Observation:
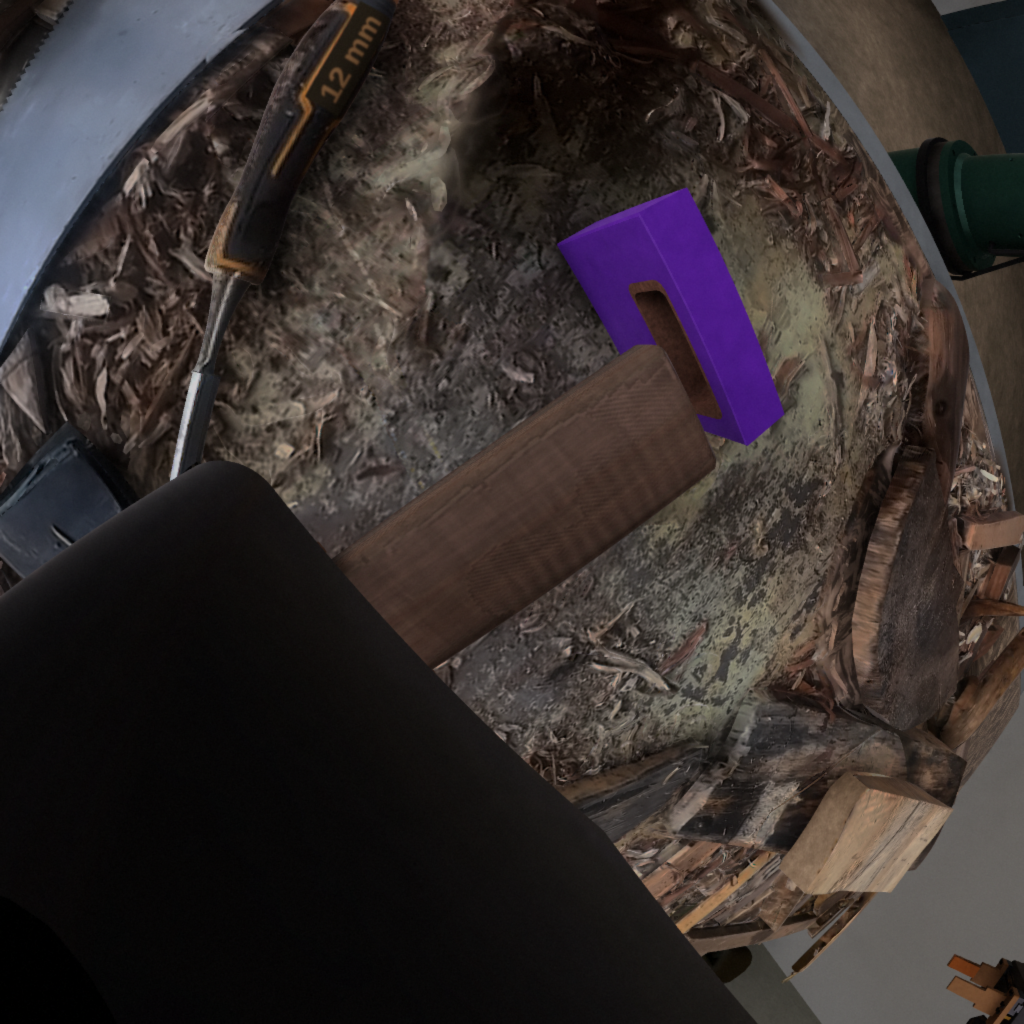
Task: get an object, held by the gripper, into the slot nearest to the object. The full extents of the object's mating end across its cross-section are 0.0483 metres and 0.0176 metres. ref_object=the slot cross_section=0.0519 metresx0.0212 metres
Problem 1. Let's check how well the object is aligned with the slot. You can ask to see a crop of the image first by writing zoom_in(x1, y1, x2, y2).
zoom_in(300, 140, 910, 750)
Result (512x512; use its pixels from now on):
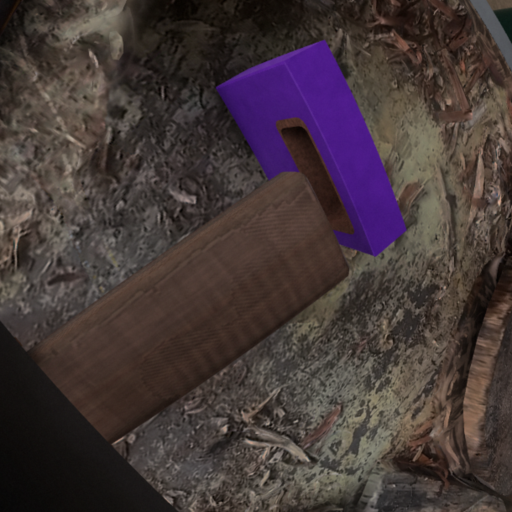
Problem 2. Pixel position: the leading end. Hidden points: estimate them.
[320, 221]
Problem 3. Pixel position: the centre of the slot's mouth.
[316, 177]
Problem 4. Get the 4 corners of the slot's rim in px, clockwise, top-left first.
[278, 128], [304, 125], [351, 228], [325, 221]
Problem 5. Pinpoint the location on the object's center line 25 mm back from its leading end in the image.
[271, 256]
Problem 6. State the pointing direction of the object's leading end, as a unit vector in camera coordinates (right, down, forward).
[0.82, -0.58, 0.02]
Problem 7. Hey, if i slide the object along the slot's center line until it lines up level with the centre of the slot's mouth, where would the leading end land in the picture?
[354, 195]
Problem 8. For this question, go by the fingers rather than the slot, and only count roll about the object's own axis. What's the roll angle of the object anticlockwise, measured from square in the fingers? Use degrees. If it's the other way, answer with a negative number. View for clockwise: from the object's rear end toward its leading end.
0.4
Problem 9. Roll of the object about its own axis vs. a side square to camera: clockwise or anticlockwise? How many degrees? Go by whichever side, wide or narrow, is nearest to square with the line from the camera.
24.4° clockwise
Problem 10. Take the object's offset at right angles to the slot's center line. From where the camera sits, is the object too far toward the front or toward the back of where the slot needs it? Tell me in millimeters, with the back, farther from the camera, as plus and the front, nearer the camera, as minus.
-18 mm
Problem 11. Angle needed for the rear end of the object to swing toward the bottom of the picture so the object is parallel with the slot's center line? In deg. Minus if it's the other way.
1.4
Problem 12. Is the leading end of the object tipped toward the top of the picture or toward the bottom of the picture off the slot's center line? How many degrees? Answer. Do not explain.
1.4° down
